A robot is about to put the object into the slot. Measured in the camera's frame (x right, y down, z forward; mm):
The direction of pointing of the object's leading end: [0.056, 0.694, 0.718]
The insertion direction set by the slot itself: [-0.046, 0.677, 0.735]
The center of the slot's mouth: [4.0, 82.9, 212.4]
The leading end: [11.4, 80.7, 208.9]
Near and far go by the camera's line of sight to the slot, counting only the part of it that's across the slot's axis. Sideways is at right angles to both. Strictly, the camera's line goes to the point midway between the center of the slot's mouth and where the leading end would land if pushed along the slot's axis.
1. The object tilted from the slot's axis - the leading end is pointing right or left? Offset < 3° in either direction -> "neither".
Right
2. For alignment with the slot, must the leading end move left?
Yes
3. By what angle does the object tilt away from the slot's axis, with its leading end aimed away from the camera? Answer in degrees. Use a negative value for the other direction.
0
